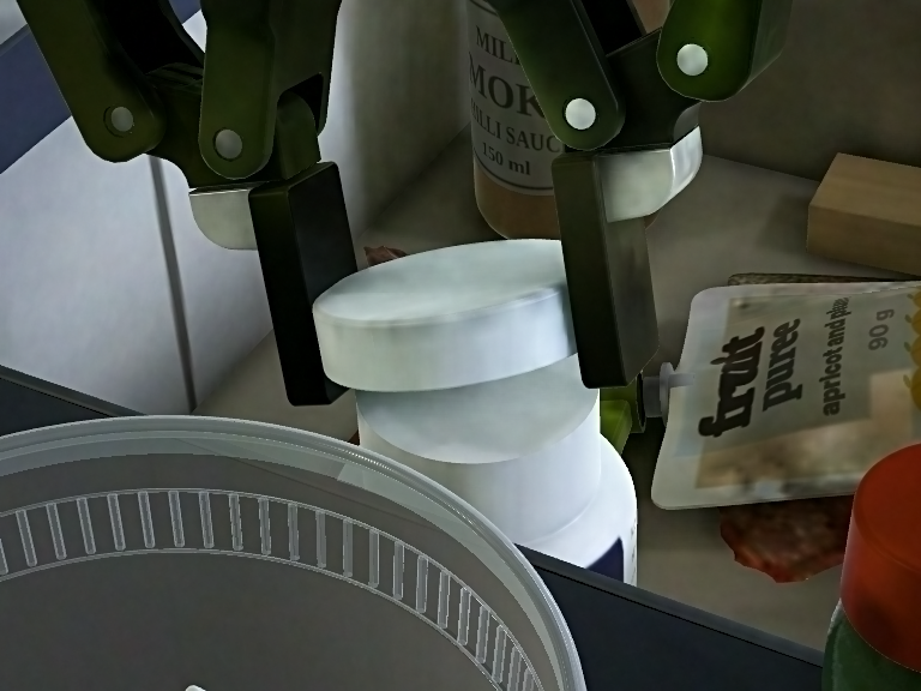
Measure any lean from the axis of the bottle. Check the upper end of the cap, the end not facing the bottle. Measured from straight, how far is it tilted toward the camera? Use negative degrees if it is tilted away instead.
-22°

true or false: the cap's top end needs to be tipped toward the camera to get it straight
true

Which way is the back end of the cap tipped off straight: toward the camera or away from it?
The back end is tipped away from the camera.

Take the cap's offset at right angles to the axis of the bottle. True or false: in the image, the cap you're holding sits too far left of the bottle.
True

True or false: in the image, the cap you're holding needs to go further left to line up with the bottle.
False

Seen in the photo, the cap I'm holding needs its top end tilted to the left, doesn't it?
No

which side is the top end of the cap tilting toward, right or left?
left

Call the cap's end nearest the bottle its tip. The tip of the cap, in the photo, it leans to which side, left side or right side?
right

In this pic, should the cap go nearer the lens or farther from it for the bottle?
Farther
